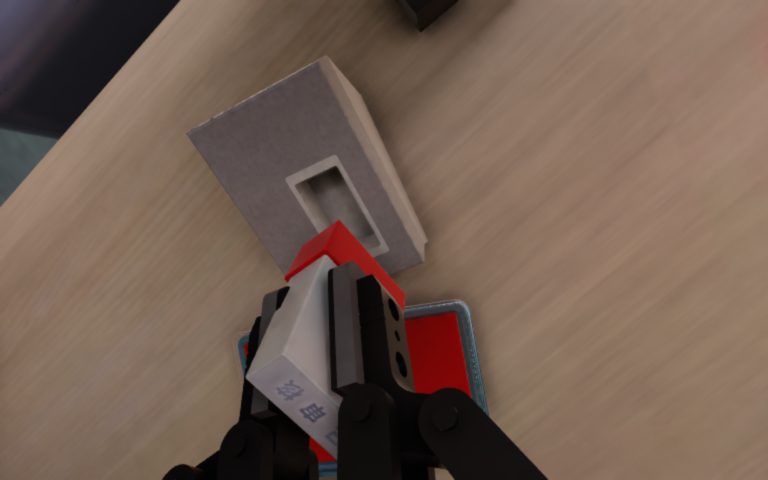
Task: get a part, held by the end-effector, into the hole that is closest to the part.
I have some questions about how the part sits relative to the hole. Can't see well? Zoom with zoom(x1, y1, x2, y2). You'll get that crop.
zoom(160, 120, 520, 480)
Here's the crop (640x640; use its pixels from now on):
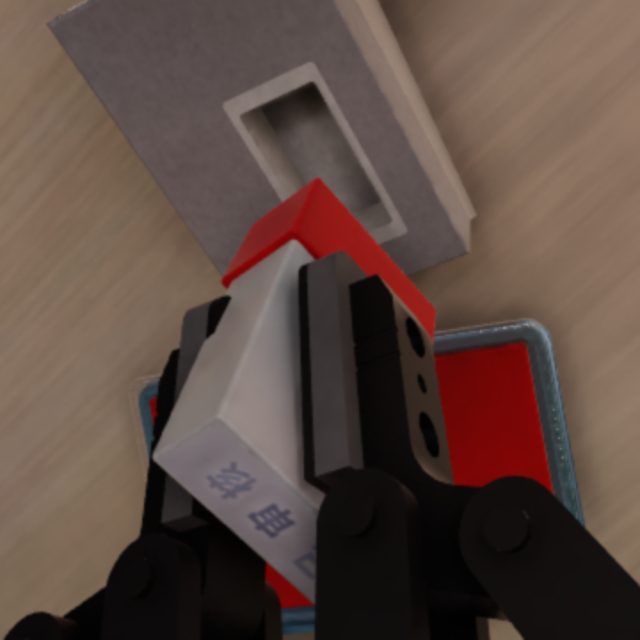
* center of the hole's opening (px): x=317, y=170
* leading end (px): x=345, y=268
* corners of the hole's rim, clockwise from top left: x=238, y=115, x=313, y=80, x=393, y=221, x=321, y=250
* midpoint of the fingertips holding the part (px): x=293, y=341
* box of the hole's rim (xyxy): [238, 80, 393, 250]

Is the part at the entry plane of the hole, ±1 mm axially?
no
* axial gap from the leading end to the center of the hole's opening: 34.1 mm
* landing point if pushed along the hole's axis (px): x=364, y=191

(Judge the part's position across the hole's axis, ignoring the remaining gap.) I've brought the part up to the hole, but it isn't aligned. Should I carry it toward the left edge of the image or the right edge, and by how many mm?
The left edge, 12.0 mm

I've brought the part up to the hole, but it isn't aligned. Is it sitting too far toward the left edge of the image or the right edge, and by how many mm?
The right edge, 12.0 mm

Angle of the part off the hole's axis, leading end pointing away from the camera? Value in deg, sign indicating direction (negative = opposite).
2

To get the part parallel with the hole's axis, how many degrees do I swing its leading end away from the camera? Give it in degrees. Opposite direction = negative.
-2

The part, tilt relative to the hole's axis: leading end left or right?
right

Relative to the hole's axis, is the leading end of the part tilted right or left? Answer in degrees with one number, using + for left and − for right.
-2

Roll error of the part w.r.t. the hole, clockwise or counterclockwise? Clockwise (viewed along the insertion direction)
counterclockwise

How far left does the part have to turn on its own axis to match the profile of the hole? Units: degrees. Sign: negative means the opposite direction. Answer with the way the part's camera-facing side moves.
-12

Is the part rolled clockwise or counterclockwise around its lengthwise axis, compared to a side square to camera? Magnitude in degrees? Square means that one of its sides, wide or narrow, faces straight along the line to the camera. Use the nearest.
clockwise, 35°

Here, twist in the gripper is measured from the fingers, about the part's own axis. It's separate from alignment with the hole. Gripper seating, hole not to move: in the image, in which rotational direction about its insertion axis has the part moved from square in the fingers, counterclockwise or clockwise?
Counterclockwise

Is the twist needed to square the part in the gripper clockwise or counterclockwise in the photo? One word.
clockwise

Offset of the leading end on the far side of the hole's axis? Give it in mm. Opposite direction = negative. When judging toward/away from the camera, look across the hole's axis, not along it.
1.7

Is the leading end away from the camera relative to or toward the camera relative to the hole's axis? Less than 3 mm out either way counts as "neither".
neither
